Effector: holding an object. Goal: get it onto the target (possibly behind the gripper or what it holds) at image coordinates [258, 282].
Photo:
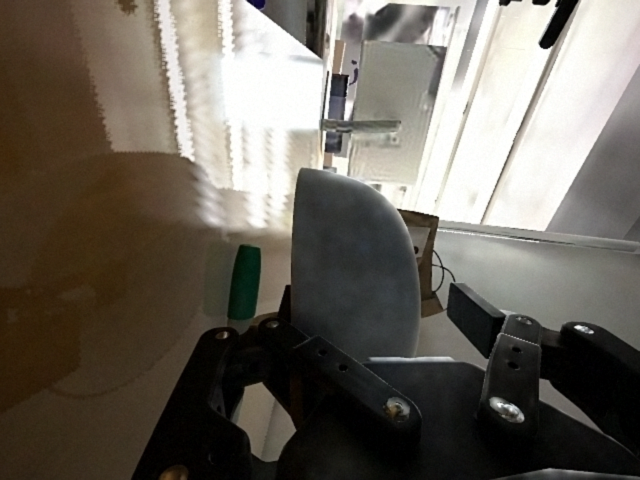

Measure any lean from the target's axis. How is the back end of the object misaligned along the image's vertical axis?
Tilted up
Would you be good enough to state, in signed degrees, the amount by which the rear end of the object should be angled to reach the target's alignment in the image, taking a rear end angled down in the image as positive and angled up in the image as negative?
+8°
